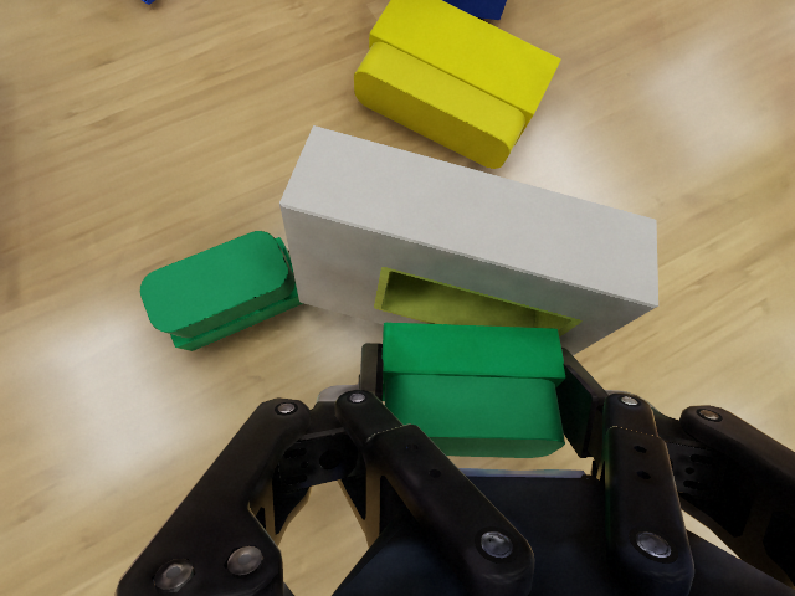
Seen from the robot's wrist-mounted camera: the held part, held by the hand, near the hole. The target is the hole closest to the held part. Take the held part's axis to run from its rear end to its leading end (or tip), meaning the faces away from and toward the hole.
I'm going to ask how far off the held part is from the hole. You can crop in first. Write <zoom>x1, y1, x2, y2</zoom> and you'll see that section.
<zoom>370, 180, 680, 490</zoom>
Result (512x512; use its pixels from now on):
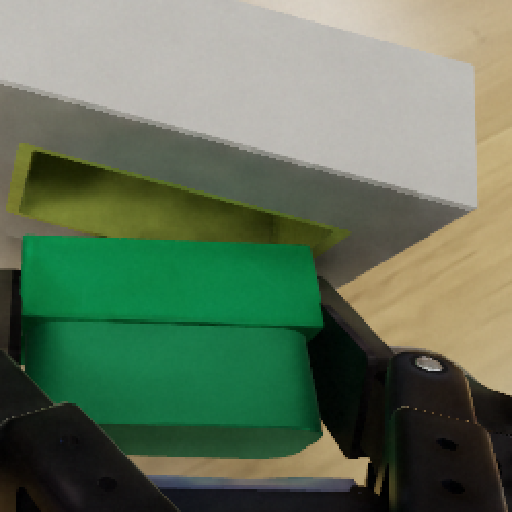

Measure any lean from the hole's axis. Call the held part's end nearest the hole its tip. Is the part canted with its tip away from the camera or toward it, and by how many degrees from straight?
Tip away from the camera, 5°

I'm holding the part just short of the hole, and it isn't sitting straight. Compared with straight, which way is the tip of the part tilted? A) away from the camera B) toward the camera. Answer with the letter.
A

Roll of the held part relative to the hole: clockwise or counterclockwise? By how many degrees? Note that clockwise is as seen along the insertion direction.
6° counterclockwise

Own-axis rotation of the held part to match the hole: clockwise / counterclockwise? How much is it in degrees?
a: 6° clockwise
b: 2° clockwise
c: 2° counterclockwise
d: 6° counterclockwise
a

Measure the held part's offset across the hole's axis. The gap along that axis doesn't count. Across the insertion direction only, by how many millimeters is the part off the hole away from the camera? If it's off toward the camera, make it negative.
+3.9 mm

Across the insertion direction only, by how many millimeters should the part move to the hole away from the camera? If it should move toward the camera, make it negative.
-3.9 mm

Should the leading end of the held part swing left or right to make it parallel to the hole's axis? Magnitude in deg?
13° right
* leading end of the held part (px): [155, 270]
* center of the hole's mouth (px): [162, 220]
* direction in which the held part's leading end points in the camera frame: [0.02, -0.85, 0.52]
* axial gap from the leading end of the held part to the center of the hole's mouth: 1.11 cm
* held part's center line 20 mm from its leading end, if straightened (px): [140, 352]
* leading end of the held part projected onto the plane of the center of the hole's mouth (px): [162, 227]
